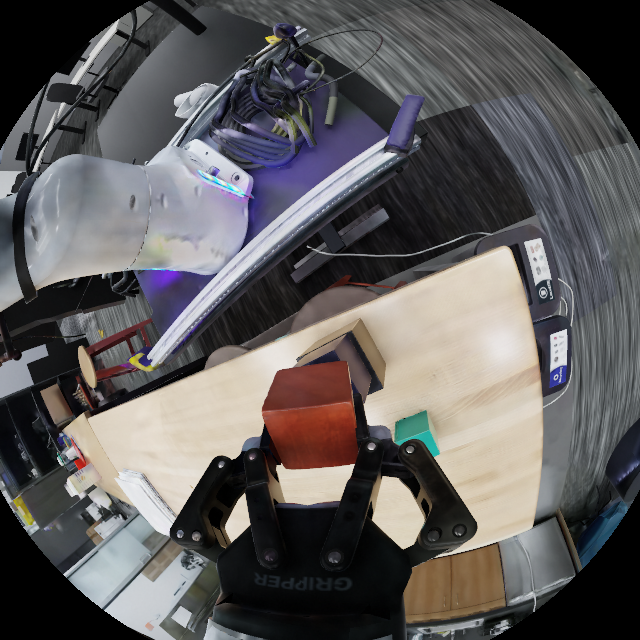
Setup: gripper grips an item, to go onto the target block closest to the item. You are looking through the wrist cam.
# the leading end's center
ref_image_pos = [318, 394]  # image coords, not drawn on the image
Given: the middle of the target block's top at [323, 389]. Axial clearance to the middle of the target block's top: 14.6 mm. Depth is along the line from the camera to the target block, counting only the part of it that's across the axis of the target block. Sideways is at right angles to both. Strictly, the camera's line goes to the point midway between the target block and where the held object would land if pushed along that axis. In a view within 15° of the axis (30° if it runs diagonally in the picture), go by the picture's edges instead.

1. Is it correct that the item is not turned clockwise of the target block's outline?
No
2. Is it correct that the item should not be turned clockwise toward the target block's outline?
Yes
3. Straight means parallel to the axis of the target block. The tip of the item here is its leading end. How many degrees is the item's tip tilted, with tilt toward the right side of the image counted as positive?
-15.3°
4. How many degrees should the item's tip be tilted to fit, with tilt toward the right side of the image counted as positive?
15.3°
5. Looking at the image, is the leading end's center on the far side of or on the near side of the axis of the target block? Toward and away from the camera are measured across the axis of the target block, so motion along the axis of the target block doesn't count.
near side
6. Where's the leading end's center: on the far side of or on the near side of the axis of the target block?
near side
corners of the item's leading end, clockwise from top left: [276, 369], [347, 358], [356, 415], [293, 423]
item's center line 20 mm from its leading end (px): [316, 410]
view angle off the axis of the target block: 31.4 deg
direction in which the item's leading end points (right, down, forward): [0.04, -0.29, 0.95]
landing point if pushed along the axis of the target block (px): [323, 385]
